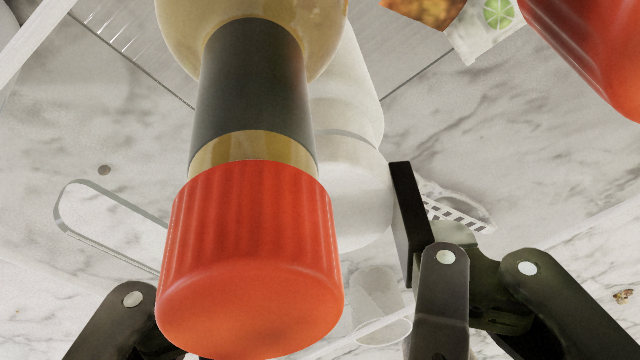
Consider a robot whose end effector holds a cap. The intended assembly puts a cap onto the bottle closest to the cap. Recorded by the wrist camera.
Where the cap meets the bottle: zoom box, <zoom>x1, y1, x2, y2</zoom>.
<zoom>200, 80, 420, 300</zoom>
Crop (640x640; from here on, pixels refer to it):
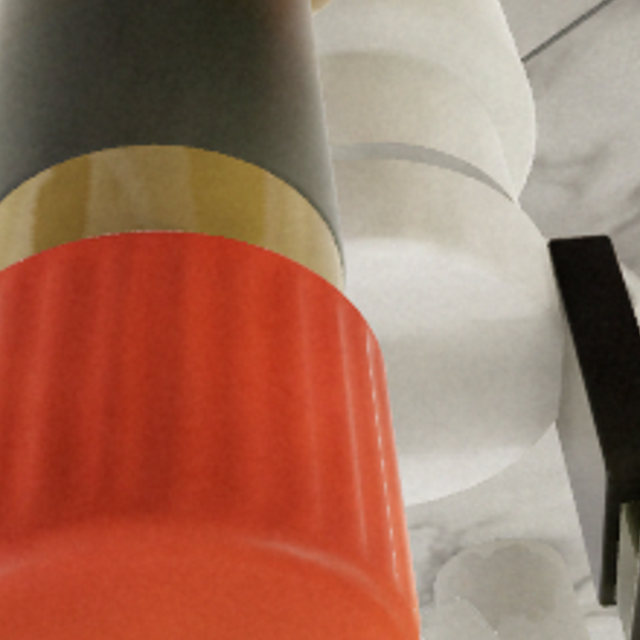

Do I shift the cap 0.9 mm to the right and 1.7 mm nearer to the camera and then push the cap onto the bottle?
Not yet. Swing the cap's tail end 3.7° to the right, pivoting on its leading end. Then make that move, and slide it straight on.
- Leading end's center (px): [360, 306]
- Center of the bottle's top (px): [363, 277]
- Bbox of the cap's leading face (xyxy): [162, 155, 556, 428]
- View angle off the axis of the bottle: 43.8°
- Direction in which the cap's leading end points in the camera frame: [-0.05, -0.71, 0.70]
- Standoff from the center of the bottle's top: 3.0 mm
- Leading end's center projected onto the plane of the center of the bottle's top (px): [357, 288]
